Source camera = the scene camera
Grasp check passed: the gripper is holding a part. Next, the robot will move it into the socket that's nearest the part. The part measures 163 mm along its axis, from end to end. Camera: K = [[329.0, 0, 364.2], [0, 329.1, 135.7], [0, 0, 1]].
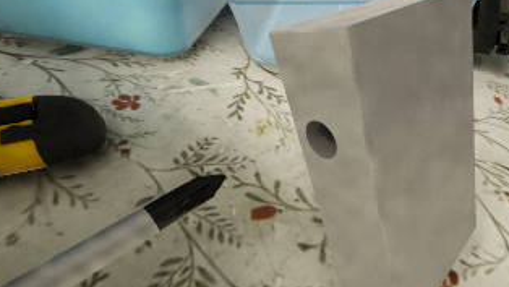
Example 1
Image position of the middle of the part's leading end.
x=224, y=175

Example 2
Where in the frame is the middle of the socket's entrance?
x=320, y=140

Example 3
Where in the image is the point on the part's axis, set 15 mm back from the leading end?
x=148, y=221

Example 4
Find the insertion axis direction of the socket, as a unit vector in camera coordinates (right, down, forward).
[0.60, -0.44, 0.66]

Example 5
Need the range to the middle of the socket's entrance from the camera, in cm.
8.3 cm

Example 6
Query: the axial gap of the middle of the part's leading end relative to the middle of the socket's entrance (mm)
24

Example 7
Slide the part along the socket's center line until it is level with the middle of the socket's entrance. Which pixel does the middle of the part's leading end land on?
x=307, y=126

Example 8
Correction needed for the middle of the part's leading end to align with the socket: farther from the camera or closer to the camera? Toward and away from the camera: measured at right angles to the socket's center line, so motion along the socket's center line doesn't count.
closer

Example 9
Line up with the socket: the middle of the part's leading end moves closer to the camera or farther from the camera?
closer

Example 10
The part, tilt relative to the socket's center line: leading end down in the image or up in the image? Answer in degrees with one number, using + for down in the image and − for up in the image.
0

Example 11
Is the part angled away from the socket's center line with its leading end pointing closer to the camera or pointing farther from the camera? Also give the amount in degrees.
1 degree closer
